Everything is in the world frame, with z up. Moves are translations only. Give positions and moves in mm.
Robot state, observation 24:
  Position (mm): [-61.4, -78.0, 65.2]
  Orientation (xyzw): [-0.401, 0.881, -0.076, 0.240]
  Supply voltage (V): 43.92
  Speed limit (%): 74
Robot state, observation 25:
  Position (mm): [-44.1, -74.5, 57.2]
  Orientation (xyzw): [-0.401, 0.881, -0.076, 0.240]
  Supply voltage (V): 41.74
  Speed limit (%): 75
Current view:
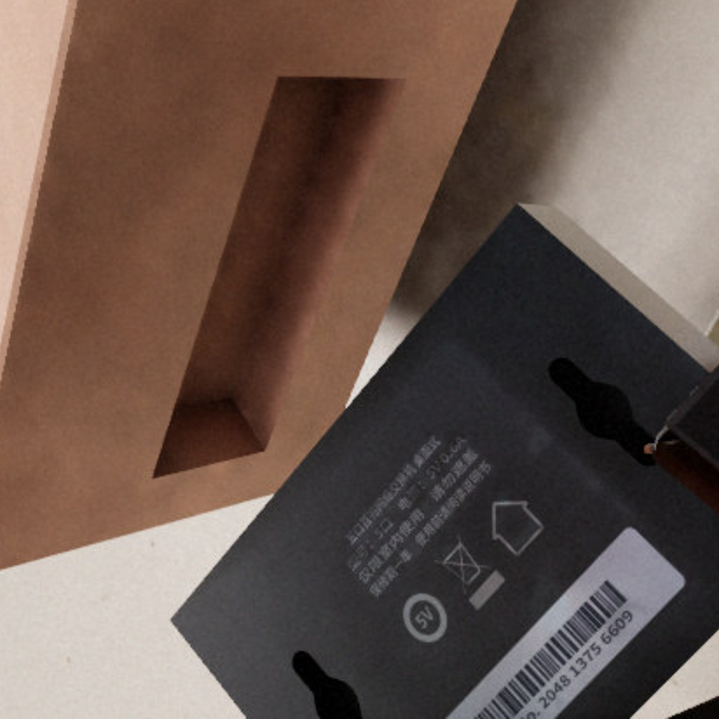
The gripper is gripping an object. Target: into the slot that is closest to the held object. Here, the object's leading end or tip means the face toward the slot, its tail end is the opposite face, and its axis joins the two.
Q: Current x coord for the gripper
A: -44.1 mm
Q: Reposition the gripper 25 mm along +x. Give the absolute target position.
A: [-19.1, -74.5, 57.2]
